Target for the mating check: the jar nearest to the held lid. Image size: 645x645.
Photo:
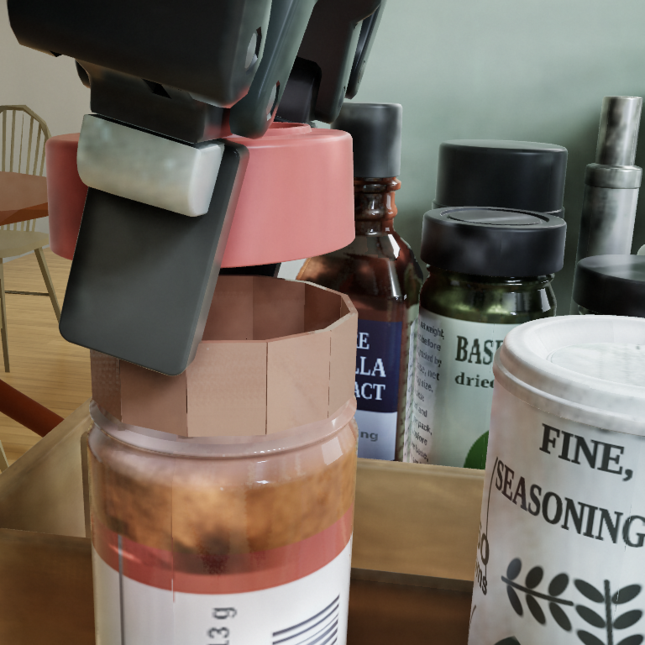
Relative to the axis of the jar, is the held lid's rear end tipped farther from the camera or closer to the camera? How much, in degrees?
Farther, 0.7°
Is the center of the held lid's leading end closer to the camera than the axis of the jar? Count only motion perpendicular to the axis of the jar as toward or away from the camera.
No
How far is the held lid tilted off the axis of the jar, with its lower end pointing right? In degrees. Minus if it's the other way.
2.2
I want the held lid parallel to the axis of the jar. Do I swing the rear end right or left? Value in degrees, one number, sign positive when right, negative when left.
2.2
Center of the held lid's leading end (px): (205, 238)
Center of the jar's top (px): (224, 303)
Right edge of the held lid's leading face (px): (353, 234)
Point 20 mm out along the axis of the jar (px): (224, 197)
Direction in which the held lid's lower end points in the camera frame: [0.01, 0.96, 0.27]
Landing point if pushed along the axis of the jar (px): (206, 297)
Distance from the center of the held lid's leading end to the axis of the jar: 5.9 mm
